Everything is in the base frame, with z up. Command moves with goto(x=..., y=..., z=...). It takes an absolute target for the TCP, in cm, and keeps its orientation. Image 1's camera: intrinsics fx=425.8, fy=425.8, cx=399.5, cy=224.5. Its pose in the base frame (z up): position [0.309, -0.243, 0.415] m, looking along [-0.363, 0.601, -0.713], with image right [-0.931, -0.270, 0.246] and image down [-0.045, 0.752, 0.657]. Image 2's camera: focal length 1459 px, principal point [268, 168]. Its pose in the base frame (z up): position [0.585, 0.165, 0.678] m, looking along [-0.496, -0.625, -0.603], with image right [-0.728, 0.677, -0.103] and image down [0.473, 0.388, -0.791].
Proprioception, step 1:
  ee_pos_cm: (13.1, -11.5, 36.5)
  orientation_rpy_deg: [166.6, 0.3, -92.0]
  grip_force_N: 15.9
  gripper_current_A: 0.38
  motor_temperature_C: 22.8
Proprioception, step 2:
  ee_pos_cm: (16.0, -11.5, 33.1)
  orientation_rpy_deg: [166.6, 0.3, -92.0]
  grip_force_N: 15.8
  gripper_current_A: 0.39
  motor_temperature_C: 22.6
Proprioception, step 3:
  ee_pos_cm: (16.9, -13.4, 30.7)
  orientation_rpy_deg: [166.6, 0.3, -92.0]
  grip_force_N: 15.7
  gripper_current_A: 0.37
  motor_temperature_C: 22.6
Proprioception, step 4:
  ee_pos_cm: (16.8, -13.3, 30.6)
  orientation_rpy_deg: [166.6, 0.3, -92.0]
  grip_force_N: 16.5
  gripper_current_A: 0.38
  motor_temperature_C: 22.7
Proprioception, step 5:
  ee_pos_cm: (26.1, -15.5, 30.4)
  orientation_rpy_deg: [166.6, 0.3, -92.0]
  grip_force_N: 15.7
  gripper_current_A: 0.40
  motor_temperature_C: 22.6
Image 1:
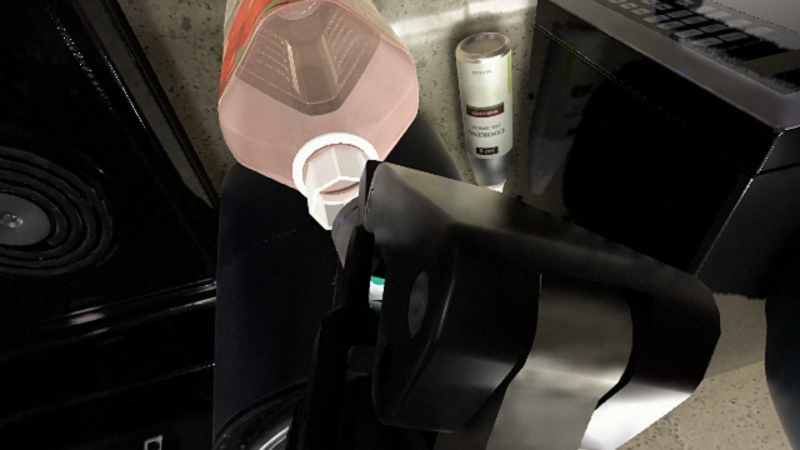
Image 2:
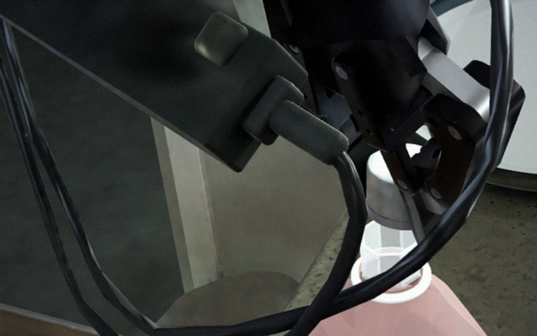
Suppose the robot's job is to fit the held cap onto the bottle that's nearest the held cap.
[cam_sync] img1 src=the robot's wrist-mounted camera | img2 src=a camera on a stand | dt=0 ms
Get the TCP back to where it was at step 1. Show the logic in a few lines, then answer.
Now at (26.1, -15.5, 30.4)
Move by (-13.0, 4.0, 6.1)
x: 26.1 - 13.0 = 13.1
y: -15.5 + 4.0 = -11.5
z: 30.4 + 6.1 = 36.5
So: goto(x=13.1, y=-11.5, z=36.5)
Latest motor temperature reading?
22.6 C
